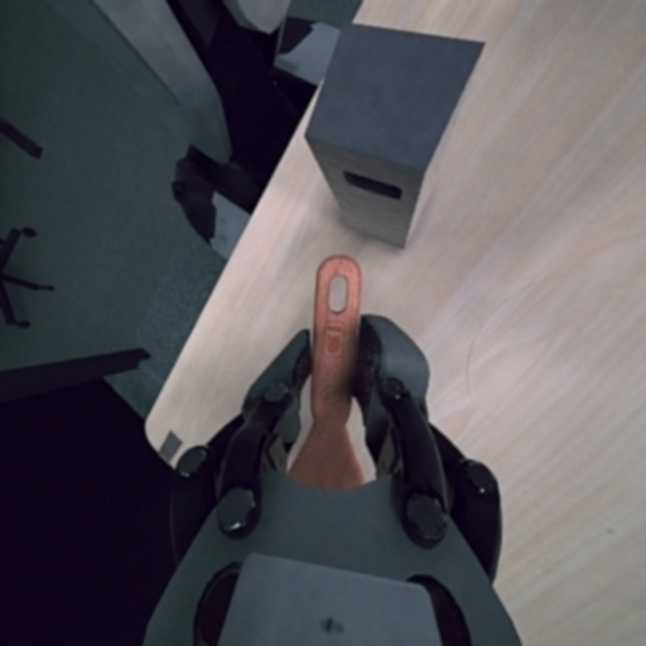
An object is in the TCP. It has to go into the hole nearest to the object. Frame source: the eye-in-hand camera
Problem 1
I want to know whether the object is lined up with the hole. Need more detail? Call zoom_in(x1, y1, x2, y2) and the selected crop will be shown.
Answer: zoom_in(130, 70, 470, 410)
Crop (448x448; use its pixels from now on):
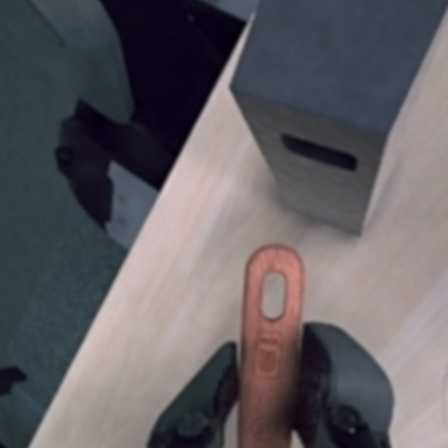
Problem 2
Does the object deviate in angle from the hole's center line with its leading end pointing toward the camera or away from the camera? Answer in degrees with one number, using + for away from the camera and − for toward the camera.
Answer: 1.3
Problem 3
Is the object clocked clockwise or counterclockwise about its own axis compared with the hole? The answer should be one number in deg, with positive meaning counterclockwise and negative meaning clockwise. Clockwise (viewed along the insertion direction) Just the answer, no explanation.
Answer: -13.9
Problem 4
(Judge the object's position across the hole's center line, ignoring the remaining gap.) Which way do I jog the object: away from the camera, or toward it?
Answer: toward
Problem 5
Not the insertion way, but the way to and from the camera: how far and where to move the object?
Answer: 15.2 mm closer to the camera
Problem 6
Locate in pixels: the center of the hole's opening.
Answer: (318, 153)
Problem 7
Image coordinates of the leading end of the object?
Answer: (276, 244)
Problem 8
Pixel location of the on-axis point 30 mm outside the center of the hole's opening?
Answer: (282, 238)
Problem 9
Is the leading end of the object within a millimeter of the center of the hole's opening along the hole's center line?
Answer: No
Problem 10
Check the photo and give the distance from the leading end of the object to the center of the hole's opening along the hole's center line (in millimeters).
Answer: 31.1 mm
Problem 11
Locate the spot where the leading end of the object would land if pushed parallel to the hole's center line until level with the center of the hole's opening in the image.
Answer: (309, 168)
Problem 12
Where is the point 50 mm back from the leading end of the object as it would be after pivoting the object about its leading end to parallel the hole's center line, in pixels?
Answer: (230, 353)
